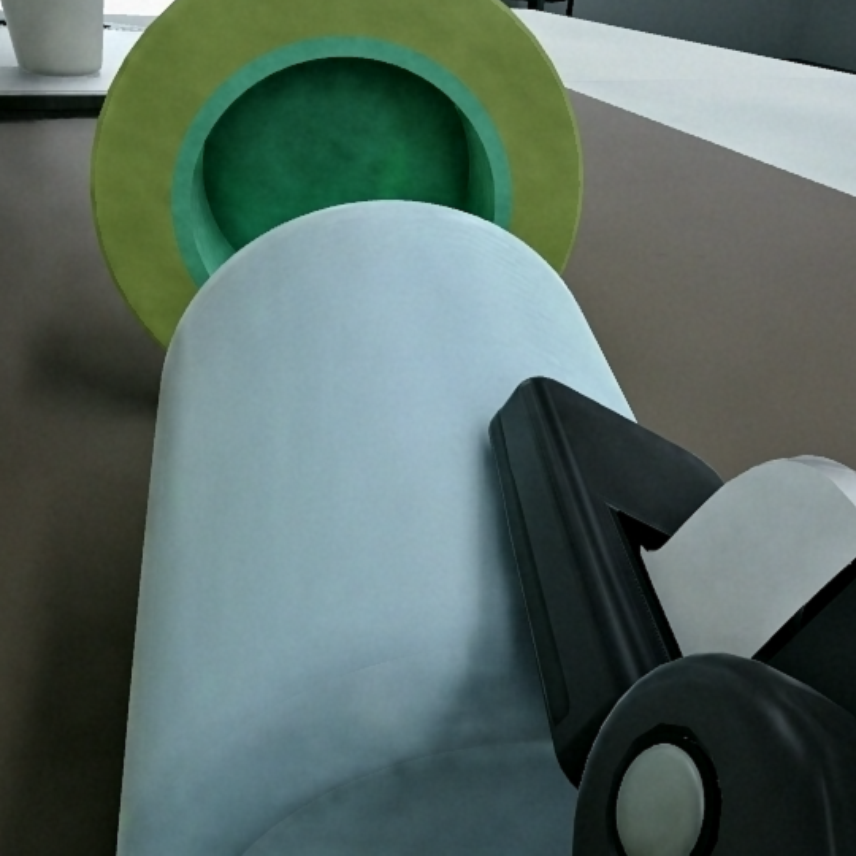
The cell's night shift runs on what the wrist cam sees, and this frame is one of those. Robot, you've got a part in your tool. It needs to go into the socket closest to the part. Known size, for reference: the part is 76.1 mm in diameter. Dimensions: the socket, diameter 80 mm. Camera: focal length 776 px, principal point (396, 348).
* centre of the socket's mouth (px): (346, 216)
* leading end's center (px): (384, 413)
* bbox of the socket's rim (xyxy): [190, 57, 495, 347]
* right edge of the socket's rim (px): (494, 189)
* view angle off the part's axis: 30°
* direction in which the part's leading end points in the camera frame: [-0.11, -0.43, 0.90]
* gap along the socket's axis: 83.1 mm
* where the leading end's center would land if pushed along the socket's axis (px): (351, 237)
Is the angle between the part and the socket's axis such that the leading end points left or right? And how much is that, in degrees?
0°
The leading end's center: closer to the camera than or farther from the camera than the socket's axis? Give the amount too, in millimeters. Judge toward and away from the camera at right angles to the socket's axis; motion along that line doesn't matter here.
farther, 5.9 mm
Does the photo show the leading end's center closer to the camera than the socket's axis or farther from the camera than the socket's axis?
farther
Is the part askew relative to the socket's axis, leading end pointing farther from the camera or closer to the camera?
farther
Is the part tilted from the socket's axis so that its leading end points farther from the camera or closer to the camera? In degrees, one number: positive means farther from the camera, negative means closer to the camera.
5
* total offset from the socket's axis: 5.9 mm
